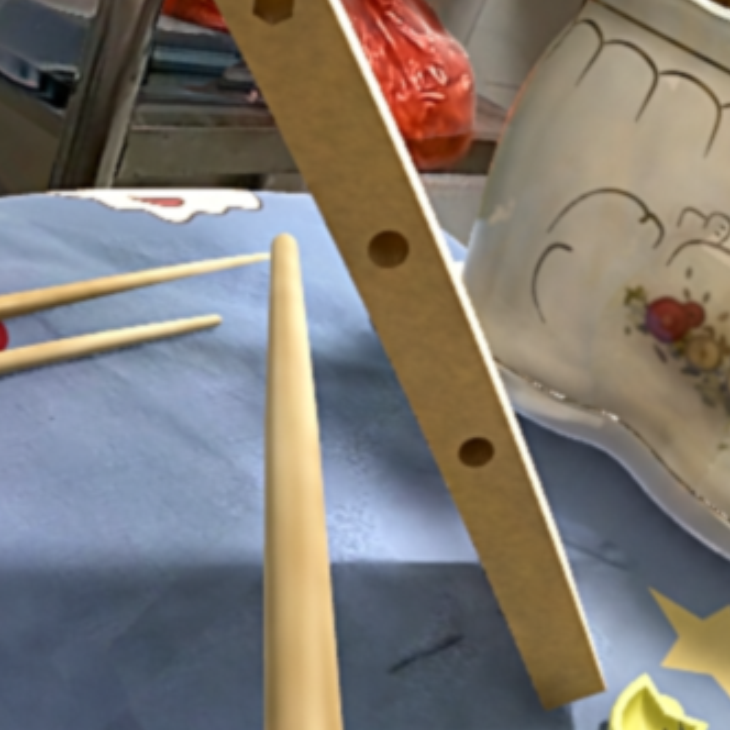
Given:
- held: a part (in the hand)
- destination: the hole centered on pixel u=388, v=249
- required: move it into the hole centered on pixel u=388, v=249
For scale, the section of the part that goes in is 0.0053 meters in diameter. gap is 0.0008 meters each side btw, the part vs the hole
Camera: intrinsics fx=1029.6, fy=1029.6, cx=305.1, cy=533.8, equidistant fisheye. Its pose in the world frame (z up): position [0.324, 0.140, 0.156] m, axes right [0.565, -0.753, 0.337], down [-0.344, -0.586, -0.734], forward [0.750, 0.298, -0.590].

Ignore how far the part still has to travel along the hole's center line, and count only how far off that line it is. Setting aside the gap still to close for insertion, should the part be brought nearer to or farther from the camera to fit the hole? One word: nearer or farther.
farther

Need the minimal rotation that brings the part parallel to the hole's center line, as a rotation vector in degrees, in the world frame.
[0, 0, -1]

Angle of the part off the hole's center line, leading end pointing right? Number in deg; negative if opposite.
-1
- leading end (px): (284, 242)
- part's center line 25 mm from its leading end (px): (287, 318)
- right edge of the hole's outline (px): (409, 247)
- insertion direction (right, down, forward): [-0.02, -0.63, 0.77]
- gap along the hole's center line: 16.1 mm
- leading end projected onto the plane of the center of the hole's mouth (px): (284, 204)
